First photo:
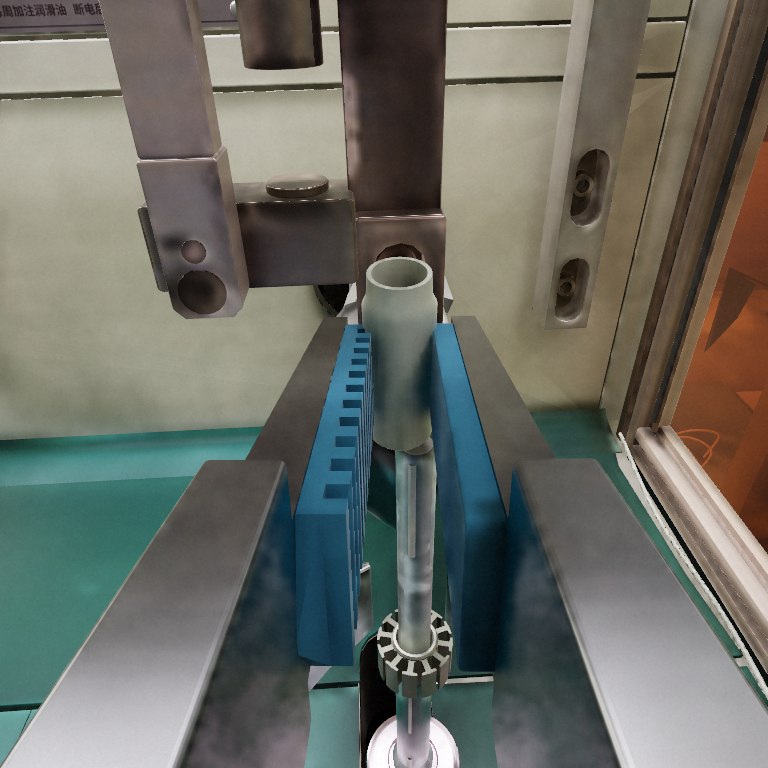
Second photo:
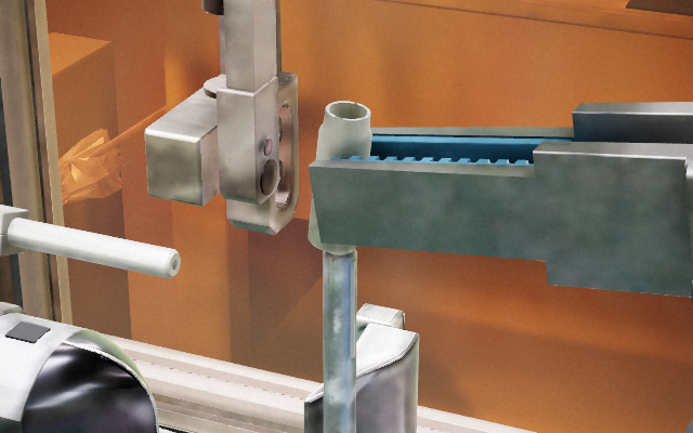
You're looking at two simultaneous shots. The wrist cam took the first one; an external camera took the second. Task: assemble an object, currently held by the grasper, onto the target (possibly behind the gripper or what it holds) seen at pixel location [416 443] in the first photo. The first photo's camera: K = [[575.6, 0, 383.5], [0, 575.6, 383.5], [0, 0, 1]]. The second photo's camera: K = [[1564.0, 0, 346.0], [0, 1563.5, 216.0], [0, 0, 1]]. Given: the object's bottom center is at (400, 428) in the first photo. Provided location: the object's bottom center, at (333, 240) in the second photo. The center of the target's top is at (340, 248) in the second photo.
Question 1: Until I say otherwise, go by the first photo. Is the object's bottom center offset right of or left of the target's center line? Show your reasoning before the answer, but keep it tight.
Bottom at (400, 428), target at (416, 443)
Gap along the axis ≈ 3.1 mm
Pushed straight on, it lands at (400, 442)
Its miss has a component of 16.4 px left
Scale that way ≈ 5.69 px/mm
Offset = 16.4 / 5.69 = 2.9 mm
Final answer: left
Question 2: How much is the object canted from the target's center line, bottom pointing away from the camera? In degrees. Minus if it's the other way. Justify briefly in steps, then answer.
Bottom at (400, 428)
30 mm back along its center line: (399, 275)
If it were straight, that would be at (398, 265)
The difference has a component of 9.2 px closer to the camera
At about 2.81 px/mm, that's 9.2 / 2.81 = 3.3 mm
Its top leans asin(3.3 / 30) = 6° that way, so its bottom points farther from the camera
Final answer: +6
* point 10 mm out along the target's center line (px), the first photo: (417, 396)
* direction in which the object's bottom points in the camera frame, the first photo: [0.02, 0.76, 0.65]
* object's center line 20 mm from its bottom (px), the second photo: (342, 156)
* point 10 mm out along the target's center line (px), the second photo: (340, 206)
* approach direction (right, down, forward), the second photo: [0.00, 0.90, 0.44]
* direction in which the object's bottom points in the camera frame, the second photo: [-0.10, 0.87, 0.48]
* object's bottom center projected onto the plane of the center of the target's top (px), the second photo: (333, 253)
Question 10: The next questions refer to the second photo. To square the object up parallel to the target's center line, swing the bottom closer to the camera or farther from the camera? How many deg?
3° closer
